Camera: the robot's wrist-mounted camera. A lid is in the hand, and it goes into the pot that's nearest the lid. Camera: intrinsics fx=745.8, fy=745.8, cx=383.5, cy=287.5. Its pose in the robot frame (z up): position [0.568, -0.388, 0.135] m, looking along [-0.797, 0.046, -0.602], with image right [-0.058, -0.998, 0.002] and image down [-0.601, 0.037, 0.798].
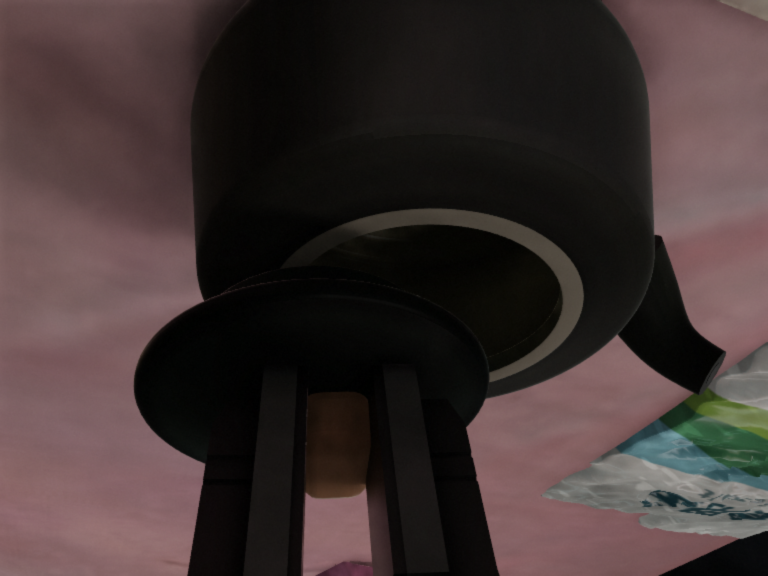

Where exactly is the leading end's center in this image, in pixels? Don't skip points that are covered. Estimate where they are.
(314, 340)
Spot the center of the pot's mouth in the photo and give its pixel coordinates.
(424, 316)
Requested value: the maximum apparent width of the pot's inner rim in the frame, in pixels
277
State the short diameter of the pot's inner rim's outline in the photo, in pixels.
158
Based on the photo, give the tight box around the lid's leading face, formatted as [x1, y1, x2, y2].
[197, 264, 428, 401]
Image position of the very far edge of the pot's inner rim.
(416, 384)
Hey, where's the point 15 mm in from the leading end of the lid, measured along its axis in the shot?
(316, 412)
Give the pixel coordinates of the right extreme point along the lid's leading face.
(428, 335)
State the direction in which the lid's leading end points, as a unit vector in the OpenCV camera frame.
[-0.07, -0.77, 0.64]
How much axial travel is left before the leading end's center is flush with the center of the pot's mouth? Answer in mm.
4.8 mm
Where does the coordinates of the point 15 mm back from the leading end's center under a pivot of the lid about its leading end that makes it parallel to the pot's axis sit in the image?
(310, 414)
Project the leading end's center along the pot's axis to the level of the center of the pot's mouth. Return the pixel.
(316, 319)
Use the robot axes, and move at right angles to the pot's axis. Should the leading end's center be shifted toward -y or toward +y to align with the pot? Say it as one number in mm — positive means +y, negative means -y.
-20.2
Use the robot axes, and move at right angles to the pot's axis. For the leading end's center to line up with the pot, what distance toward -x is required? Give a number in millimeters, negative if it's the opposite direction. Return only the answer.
0.4
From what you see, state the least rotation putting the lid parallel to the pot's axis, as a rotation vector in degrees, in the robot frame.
[-4, -3, 0]
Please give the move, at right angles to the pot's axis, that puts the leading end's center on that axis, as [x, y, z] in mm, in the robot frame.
[-0.4, -20.2, 0.0]
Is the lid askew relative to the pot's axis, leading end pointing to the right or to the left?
Left
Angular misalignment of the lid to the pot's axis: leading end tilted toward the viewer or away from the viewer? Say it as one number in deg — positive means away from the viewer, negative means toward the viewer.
3
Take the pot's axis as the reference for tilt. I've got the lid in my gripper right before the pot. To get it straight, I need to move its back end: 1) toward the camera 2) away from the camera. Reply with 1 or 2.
2
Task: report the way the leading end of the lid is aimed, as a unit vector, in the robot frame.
[-0.04, 0.07, -1.00]
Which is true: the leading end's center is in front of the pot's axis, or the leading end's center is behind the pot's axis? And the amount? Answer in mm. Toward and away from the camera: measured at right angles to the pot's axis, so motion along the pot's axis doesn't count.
1.3 mm behind
